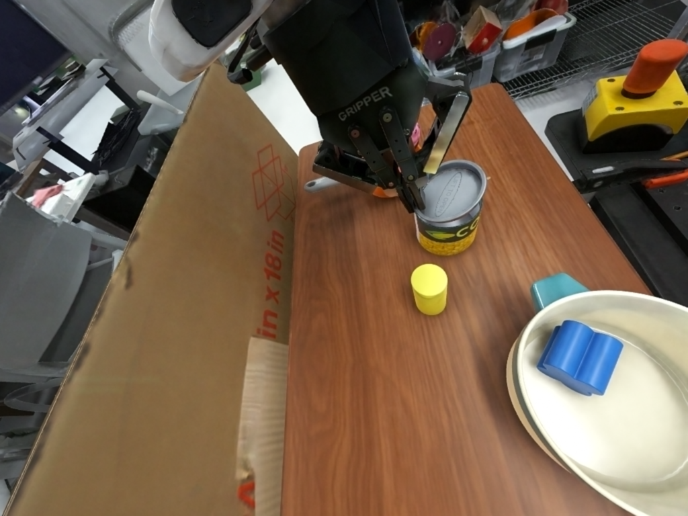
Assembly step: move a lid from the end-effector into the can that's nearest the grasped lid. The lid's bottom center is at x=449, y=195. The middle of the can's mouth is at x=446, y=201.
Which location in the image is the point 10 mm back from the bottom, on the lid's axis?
x=445, y=189
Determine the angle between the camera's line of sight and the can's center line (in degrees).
40°
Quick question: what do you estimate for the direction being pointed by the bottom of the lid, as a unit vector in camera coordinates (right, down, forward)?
[0.59, 0.37, 0.72]
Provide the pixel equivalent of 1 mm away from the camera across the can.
0.8
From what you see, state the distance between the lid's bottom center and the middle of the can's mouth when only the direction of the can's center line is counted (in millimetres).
12.0 mm
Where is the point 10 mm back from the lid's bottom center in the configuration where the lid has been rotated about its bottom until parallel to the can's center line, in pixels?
x=449, y=188
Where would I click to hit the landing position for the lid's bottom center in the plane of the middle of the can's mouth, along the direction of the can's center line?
x=448, y=203
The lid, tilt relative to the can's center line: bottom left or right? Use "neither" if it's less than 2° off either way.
Right
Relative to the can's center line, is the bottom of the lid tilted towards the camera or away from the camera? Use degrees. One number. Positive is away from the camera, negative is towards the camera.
6
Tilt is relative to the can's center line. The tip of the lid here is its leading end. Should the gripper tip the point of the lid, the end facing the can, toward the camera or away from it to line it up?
Toward the camera
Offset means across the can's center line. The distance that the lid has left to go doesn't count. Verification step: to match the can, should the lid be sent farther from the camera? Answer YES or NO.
YES
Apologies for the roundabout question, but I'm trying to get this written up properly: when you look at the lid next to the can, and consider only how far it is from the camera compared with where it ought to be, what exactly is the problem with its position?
It's too close to the camera
